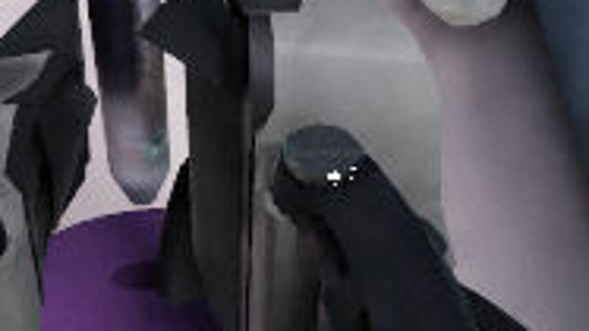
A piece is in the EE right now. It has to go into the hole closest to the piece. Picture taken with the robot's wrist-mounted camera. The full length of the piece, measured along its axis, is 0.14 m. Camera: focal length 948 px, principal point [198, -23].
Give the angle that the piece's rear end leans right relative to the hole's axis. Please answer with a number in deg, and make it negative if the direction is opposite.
-1
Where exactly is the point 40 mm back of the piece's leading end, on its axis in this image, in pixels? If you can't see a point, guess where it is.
[127, 48]
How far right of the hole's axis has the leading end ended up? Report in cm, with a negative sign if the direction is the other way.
-0.05
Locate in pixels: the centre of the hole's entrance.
[150, 275]
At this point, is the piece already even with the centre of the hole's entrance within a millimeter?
no
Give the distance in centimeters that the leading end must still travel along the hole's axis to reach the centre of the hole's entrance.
1.48 cm
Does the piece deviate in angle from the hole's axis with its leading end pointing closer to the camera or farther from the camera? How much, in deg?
farther, 30 degrees
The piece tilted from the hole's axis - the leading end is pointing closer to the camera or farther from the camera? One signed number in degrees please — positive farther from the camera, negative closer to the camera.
30
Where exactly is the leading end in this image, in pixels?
[143, 199]
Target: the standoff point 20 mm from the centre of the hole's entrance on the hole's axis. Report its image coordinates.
[144, 174]
